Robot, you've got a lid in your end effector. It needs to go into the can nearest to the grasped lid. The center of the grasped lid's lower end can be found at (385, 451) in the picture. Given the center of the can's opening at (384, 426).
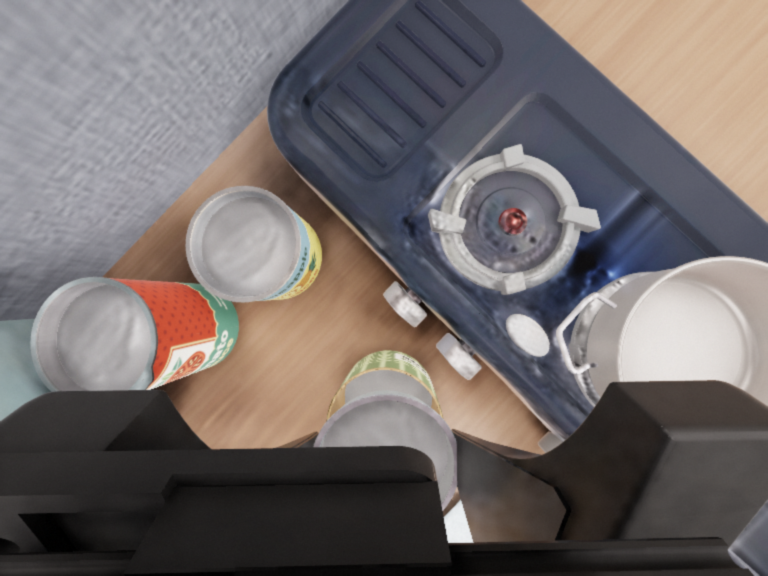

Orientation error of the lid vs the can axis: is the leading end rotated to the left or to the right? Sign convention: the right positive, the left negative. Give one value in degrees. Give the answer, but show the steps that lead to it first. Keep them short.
Leading end at (385, 451)
10 mm back along its center line: (385, 466)
If it were straight, that would be at (384, 463)
The difference has a component of 1.5 px to the right
At about 2.35 px/mm, that's 1.5 / 2.35 = 0.6 mm
Its rear end leans asin(0.6 / 10) = 3° that way, so its leading end points to the left
Answer: -3

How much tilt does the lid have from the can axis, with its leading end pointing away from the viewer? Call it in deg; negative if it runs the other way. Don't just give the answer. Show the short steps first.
If it were straight, the lid would be seen about 26° from end-on
It's seen about 32° from end-on
Its rear end leans 32 - 26 = 6° away from the viewer, so its leading end points toward the viewer
Answer: -6

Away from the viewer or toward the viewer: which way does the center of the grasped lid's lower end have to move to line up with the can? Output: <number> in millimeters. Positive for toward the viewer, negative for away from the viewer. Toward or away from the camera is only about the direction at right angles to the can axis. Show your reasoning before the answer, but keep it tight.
Leading end at (385, 451), can at (384, 426)
Gap along the axis ≈ 23.9 mm
Pushed straight in, it lands at (387, 429)
Its miss has a component of 2.6 px away from the viewer
Scale that way ≈ 1.89 px/mm
Offset = 2.6 / 1.89 = 1.4 mm
Answer: 1.4
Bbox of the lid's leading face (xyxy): [321, 390, 448, 511]
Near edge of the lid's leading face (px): (390, 389)
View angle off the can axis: 23 degrees
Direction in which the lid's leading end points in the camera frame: [-0.02, -0.08, 1.00]
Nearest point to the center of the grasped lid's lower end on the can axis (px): (382, 448)
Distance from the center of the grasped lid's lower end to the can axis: 1.9 mm
